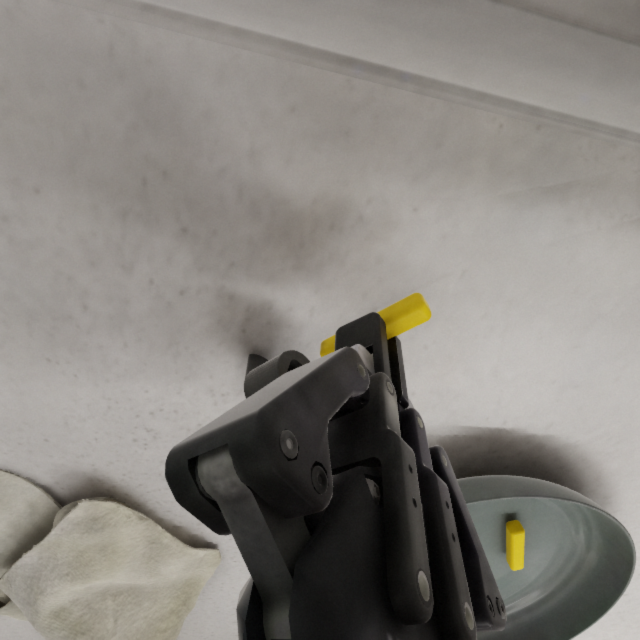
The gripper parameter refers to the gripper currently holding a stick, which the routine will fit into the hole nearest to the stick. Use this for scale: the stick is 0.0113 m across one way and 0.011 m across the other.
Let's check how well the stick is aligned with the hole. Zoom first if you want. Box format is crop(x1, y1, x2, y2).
crop(280, 280, 430, 430)
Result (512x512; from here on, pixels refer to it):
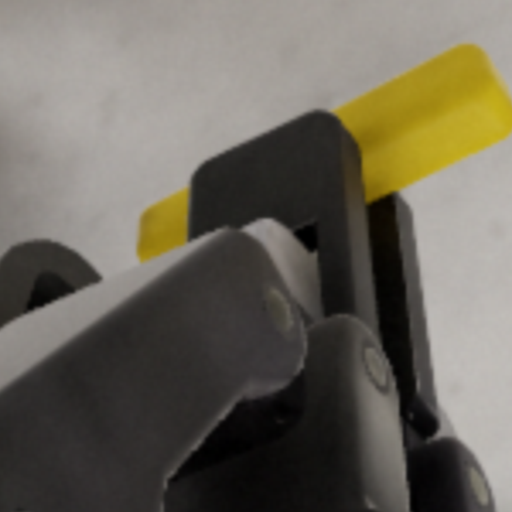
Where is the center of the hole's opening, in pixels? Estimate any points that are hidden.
[62, 322]
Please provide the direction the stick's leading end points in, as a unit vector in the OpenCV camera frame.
[-0.82, 0.45, 0.36]
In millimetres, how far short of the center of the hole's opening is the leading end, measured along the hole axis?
18 mm
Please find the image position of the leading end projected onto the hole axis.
[149, 280]
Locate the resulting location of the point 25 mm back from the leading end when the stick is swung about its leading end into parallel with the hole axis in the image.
[291, 187]
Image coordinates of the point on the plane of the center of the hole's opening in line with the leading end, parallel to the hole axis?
[65, 301]
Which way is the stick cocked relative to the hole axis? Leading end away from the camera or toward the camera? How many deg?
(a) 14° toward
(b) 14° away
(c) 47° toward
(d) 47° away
a
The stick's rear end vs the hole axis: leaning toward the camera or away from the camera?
away
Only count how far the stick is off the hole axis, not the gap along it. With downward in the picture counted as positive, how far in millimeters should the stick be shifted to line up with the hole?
+3 mm
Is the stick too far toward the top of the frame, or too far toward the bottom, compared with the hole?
Too far toward the top
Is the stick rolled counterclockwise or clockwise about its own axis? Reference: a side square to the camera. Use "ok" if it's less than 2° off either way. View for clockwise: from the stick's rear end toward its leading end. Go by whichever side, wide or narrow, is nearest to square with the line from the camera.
counterclockwise
